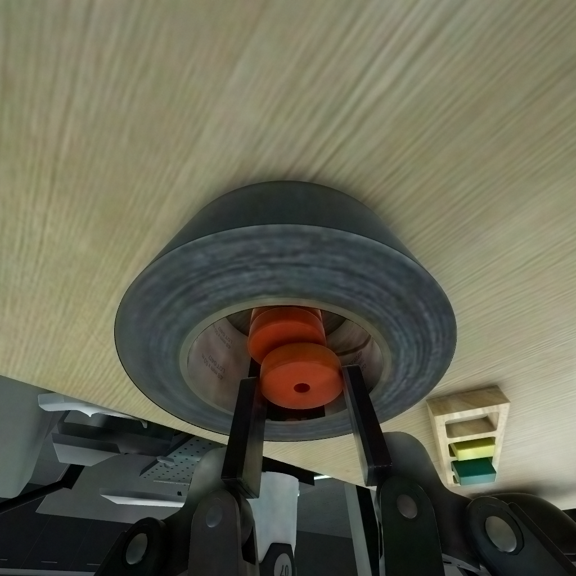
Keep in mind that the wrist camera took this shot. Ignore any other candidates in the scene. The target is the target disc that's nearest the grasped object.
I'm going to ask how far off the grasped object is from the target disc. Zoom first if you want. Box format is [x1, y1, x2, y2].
[210, 260, 410, 460]
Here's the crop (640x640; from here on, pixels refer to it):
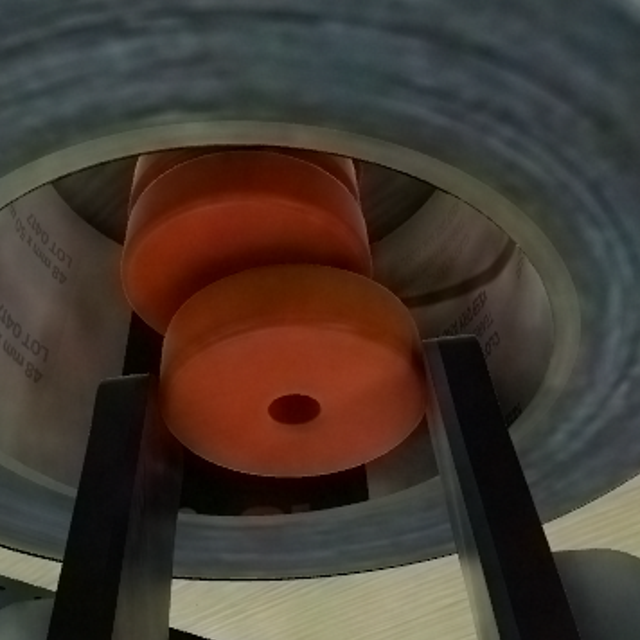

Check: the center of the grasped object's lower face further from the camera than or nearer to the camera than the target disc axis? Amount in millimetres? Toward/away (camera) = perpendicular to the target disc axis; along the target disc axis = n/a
Further, 7 mm

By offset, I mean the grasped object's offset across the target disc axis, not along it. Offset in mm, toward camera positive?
-7 mm

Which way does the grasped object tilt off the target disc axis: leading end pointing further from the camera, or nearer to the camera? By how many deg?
Further, 2 deg

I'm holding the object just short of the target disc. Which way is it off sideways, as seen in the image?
Right.

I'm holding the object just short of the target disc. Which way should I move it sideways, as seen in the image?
Left.
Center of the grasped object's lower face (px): (290,345)
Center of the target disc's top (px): (246,287)
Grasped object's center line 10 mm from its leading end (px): (294,407)
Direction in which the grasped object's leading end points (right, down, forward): [-0.01, -0.57, 0.82]
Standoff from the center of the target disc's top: 5 mm
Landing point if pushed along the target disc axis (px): (288,318)
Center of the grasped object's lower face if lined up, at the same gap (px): (246,314)
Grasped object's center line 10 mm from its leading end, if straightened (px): (293,409)
